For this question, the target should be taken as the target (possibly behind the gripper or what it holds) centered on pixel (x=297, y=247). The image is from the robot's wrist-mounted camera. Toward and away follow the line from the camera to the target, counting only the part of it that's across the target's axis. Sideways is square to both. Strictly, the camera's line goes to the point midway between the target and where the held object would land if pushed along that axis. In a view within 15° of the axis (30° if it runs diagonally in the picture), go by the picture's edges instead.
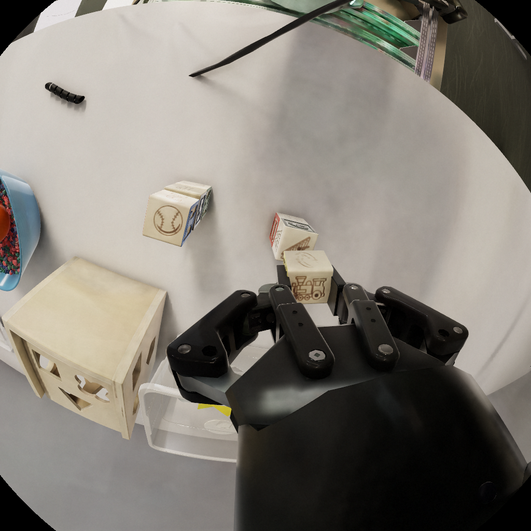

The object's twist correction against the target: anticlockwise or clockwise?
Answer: The twist correction is clockwise.

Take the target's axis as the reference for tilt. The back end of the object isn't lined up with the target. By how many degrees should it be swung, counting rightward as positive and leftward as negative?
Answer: +5°

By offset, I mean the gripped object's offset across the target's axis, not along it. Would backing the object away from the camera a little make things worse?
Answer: Yes

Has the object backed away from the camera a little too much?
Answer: Yes

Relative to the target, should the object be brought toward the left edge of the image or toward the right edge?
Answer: It should be brought toward the right edge.
